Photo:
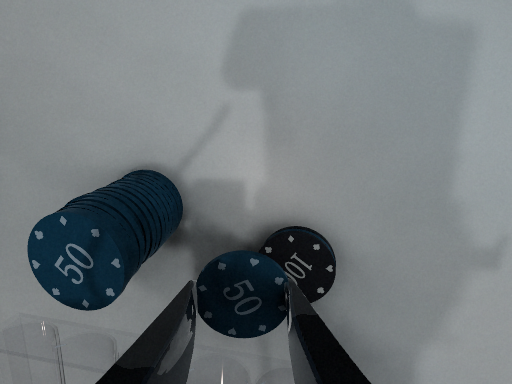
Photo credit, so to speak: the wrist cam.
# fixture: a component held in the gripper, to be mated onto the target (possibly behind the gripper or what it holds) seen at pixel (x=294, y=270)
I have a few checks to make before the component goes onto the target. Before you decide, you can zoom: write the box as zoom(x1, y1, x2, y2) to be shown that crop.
zoom(100, 144, 340, 384)
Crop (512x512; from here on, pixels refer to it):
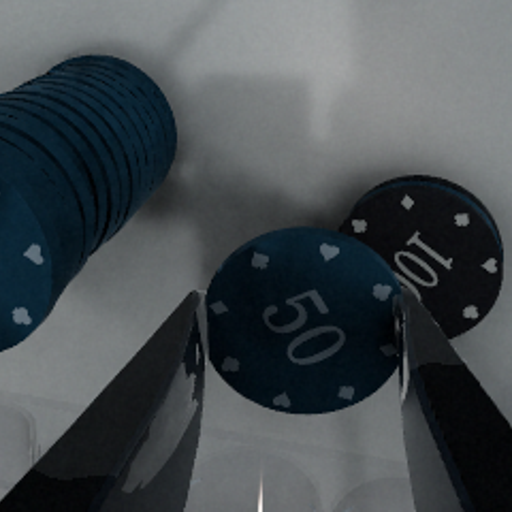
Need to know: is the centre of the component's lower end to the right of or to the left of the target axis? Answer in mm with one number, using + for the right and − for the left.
-20.5
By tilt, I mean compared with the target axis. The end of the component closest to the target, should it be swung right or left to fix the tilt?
It should be swung right.
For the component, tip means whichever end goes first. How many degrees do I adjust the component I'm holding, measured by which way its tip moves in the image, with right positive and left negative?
8°
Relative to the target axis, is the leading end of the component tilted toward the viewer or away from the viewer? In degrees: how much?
0°
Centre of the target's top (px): (415, 269)
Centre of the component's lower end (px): (305, 318)
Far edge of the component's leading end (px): (294, 402)
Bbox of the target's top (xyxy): [331, 190, 503, 343]
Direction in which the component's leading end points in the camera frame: [0.01, -0.25, 0.97]
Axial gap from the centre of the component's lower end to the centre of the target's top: 23.9 mm
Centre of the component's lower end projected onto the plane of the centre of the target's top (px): (325, 256)
